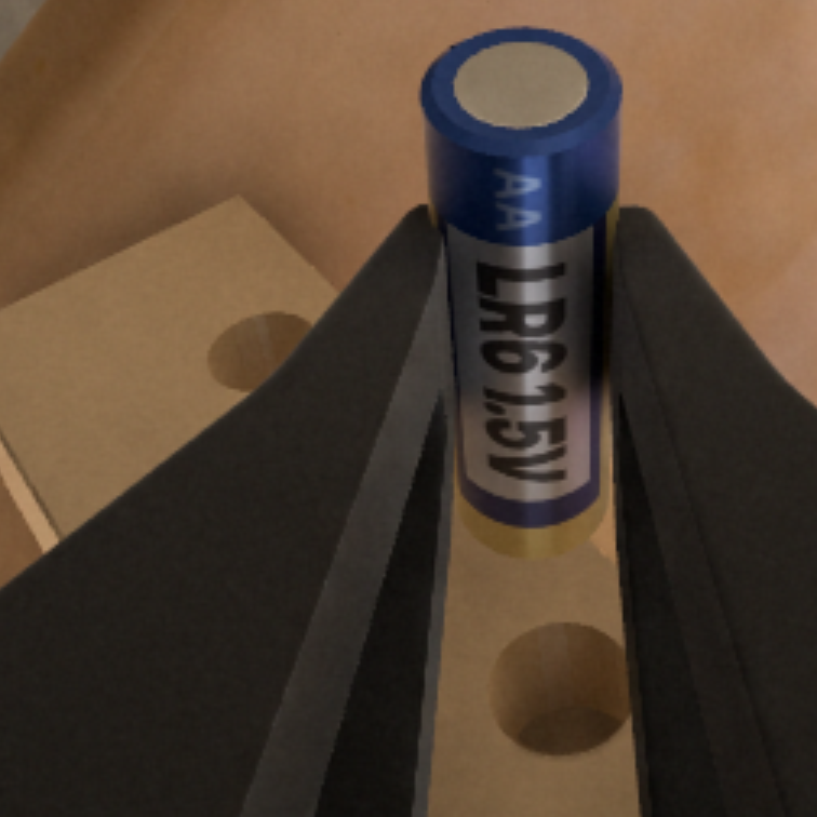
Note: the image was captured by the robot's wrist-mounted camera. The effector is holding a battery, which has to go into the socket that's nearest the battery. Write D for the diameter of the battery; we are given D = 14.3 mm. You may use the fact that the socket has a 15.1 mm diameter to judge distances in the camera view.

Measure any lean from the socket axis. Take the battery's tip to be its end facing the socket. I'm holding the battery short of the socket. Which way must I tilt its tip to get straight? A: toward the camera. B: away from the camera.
A

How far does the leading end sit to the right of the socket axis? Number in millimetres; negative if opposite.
0

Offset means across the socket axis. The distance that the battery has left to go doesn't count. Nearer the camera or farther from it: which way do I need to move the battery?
Nearer the camera.

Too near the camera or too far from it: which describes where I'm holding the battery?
Too far from it.

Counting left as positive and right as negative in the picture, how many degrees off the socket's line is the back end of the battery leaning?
-4.0°

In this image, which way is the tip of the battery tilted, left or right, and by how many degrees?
Left, 4.0 degrees

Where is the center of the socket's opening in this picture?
(561, 686)

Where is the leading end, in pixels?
(532, 498)

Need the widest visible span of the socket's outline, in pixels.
149

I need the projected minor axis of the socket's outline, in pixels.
132

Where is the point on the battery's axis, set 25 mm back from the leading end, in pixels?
(527, 320)

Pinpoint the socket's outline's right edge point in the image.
(635, 675)

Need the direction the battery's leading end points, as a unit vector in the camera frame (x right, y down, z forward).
[0.04, 0.76, 0.65]

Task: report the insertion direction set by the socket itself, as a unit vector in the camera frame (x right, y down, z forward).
[0.12, 0.82, 0.56]

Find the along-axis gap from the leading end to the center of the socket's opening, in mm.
25

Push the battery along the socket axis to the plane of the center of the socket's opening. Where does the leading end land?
(556, 661)
